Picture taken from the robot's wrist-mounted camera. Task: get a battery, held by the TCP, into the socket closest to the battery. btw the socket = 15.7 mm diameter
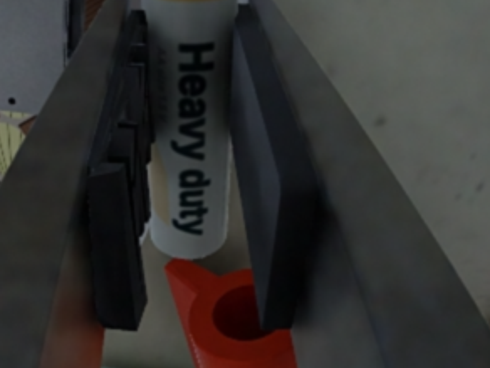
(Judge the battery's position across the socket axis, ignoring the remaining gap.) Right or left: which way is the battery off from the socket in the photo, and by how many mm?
Left, 8.5 mm
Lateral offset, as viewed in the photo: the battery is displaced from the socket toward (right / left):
Left
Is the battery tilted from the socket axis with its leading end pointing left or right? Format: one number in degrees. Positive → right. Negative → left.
-10
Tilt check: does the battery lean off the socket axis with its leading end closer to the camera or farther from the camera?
farther
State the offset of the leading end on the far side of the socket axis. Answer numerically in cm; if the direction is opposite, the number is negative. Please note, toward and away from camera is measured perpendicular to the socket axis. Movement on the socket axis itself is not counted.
0.25
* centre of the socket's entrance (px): [249, 311]
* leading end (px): [188, 235]
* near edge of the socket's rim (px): [256, 339]
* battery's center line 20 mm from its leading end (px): [188, 147]
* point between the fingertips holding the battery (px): [189, 57]
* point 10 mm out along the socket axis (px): [243, 280]
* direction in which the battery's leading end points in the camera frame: [-0.01, 0.91, 0.42]
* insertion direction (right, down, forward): [0.17, 0.90, 0.40]
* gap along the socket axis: 2.25 cm
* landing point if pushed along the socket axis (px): [207, 311]
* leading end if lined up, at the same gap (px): [235, 234]
